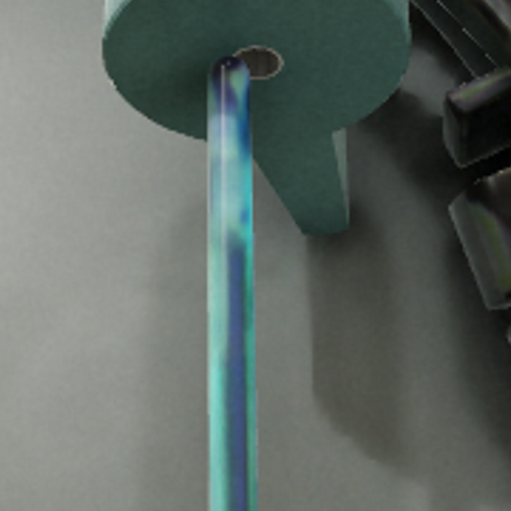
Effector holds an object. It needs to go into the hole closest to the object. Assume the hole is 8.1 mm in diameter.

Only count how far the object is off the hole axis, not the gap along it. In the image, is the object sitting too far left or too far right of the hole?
Left
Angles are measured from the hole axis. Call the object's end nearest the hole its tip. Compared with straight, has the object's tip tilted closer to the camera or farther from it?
Closer to the camera.
